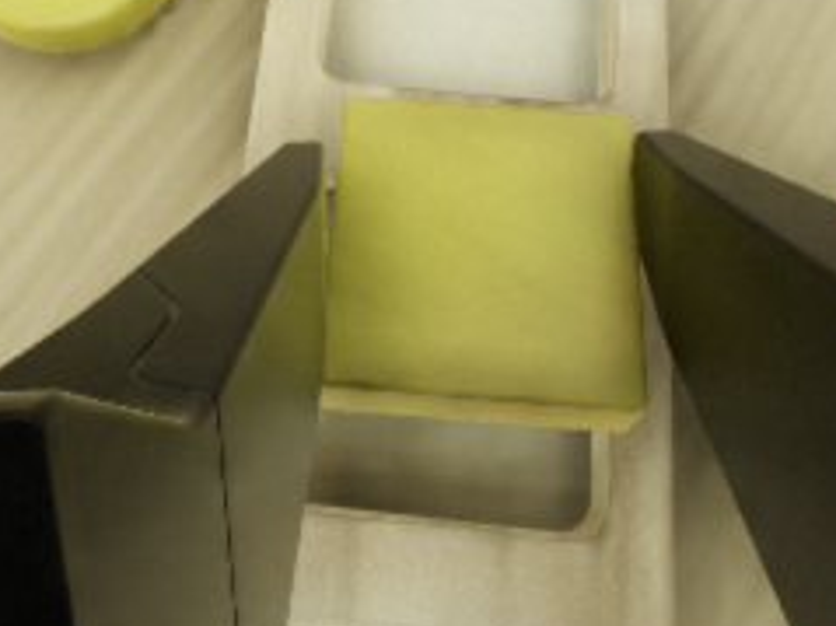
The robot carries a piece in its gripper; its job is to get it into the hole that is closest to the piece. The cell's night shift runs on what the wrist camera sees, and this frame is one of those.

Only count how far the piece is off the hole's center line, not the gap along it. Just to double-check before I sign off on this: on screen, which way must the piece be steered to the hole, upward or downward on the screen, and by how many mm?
Downward, 6.1 mm
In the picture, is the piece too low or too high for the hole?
It's too high in the picture.
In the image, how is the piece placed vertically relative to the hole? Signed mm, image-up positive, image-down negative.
+6.1 mm
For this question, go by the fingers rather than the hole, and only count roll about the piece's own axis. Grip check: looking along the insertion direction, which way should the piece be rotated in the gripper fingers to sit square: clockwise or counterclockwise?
Counterclockwise
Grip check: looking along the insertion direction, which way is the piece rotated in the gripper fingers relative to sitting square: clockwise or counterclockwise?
Clockwise
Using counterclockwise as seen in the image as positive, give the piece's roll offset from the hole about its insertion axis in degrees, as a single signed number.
2
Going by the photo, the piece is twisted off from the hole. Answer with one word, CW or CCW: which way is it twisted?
CCW
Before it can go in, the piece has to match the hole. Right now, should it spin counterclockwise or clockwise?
clockwise
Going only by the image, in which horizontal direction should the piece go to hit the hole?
Leftward
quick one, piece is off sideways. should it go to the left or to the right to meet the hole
to the left
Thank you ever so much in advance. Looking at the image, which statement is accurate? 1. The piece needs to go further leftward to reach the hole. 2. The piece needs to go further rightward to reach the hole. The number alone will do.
1
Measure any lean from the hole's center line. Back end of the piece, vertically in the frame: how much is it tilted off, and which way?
11°, up
